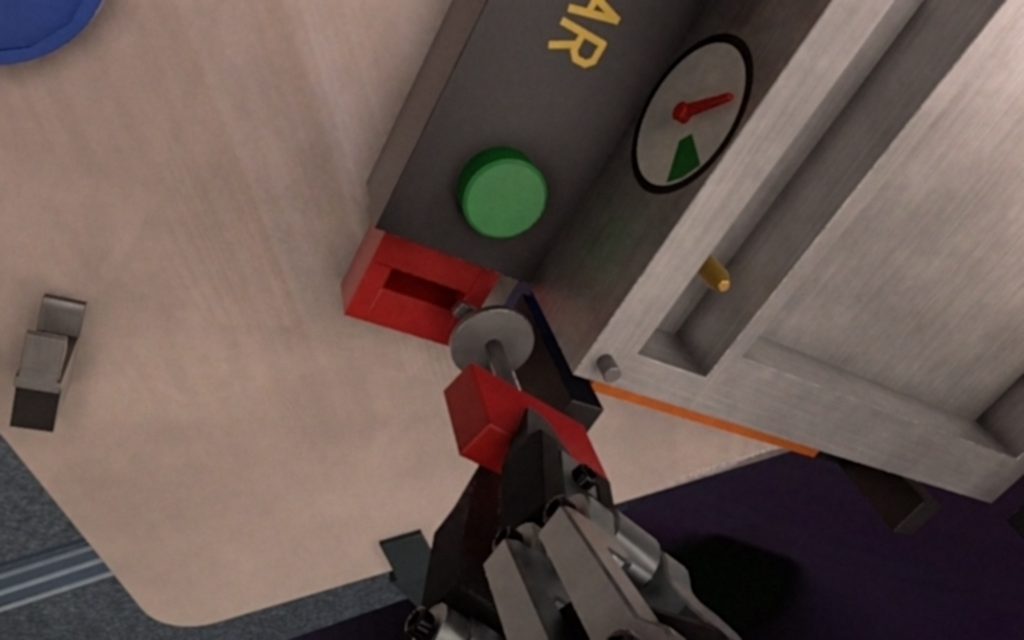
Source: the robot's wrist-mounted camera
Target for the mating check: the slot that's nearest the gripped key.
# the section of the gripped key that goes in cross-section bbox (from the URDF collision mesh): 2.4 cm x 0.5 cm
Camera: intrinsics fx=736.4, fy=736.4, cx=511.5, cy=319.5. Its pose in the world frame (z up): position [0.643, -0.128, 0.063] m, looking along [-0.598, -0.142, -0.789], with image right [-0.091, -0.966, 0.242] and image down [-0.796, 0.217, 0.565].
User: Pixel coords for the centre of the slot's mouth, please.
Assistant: x=425, y=291
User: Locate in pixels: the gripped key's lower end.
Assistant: x=483, y=318
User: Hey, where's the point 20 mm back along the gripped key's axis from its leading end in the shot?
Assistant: x=496, y=355
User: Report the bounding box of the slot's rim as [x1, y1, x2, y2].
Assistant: [382, 268, 466, 312]
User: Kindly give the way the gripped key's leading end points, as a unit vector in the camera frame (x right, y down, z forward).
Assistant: [-0.24, -0.56, 0.79]
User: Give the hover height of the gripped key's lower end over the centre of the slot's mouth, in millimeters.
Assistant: 14.5
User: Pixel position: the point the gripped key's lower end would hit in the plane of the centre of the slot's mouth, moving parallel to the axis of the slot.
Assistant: x=473, y=293
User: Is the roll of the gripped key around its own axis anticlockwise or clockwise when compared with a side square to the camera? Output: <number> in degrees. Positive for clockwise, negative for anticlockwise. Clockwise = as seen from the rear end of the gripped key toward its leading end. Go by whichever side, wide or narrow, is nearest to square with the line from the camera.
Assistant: -32
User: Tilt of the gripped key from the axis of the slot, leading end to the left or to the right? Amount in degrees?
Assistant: 0°
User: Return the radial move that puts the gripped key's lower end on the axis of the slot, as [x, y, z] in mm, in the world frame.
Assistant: [5.1, 15.6, 0.0]
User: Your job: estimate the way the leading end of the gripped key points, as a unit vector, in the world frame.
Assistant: [-0.01, -0.01, -1.00]
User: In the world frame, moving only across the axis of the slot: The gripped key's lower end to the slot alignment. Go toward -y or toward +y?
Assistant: +y
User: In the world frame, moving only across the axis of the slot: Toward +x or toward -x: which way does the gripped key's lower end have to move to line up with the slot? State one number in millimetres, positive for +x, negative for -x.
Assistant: 5.1
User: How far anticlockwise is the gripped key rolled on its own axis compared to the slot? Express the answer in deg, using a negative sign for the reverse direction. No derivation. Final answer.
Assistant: -13
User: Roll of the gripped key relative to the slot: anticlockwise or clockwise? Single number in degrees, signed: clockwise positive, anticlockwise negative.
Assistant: 13
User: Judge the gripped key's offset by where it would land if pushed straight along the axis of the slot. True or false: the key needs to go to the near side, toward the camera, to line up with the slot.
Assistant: True
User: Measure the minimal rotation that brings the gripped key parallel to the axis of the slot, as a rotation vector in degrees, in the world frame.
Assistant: [0, 0, 0]
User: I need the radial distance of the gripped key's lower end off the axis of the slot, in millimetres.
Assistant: 16.4
